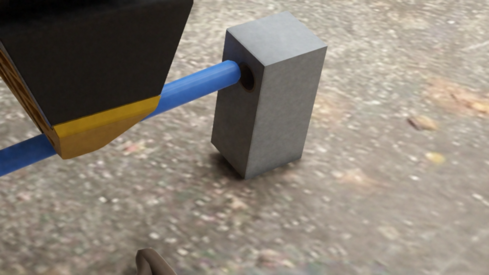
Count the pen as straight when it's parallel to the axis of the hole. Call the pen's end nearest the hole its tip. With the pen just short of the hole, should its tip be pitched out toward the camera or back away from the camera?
Back away from the camera

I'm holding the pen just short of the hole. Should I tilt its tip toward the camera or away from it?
Away from the camera.

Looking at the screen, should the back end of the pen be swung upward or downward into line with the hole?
upward

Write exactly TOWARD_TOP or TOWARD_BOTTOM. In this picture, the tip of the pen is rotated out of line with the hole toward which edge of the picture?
TOWARD_TOP

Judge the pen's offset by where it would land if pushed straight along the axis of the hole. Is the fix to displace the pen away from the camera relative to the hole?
No

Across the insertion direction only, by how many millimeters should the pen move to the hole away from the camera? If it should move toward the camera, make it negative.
-1.9 mm

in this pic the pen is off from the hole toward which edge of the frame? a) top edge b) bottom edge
a
